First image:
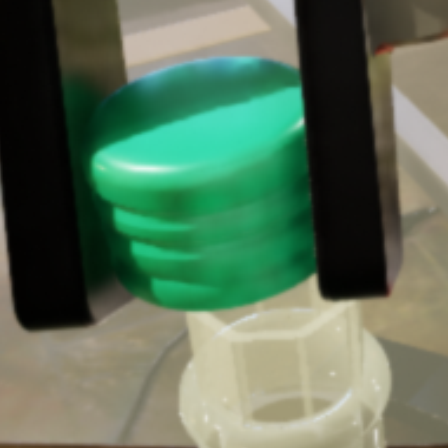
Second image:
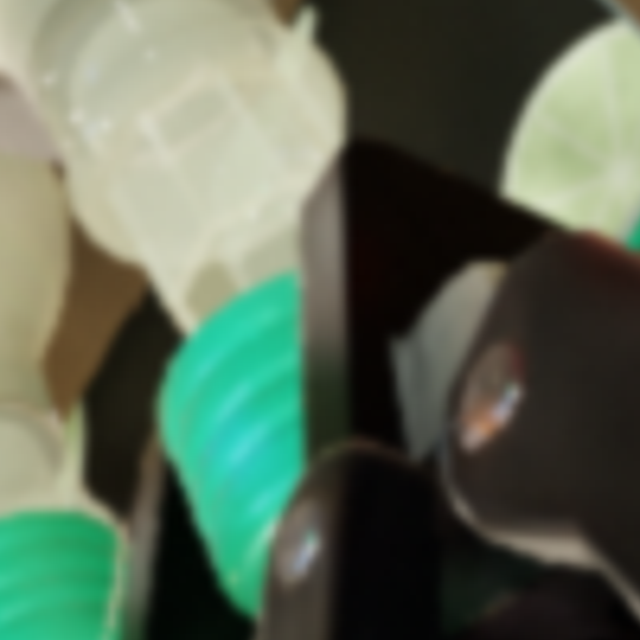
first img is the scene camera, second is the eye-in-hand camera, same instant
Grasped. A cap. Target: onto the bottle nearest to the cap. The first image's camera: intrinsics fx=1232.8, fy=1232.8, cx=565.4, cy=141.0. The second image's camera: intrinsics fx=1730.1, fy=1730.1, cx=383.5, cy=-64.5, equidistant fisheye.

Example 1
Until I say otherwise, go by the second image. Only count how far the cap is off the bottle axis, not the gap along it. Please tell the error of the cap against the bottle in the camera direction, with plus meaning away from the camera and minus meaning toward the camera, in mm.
+3.1 mm

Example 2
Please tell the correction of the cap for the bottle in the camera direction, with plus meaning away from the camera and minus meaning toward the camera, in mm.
-3.1 mm

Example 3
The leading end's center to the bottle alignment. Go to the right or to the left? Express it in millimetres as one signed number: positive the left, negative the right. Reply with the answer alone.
-2.2

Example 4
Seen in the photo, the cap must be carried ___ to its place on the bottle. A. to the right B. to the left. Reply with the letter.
A

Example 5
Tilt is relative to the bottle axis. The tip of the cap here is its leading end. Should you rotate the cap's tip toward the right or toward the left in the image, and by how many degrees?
Toward the left, 6°

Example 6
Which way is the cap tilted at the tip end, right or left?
Right

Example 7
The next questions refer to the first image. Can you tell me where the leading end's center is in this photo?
[234, 242]

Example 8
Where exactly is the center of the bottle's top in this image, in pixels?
[274, 283]

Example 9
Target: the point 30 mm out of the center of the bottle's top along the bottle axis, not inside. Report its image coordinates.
[246, 58]

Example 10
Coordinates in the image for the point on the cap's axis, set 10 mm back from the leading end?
[215, 167]

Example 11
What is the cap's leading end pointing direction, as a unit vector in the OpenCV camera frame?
[0.06, 0.85, 0.52]

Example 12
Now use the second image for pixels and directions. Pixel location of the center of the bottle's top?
[286, 271]

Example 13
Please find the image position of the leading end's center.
[312, 363]

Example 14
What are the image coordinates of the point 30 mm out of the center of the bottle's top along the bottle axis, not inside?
[469, 550]

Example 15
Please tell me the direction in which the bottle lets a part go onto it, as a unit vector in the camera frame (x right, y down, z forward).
[-0.45, -0.51, 0.73]

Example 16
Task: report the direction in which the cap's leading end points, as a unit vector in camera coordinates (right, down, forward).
[-0.37, -0.58, 0.73]

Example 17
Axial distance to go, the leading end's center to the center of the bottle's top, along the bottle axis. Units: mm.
6.8 mm

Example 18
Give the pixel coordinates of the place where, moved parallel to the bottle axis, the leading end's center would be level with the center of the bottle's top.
[277, 307]

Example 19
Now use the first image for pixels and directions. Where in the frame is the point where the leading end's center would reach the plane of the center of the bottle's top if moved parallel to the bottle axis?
[240, 289]

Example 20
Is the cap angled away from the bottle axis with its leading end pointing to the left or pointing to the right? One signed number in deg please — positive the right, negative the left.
5

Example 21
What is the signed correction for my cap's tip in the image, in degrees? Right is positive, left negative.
-5°
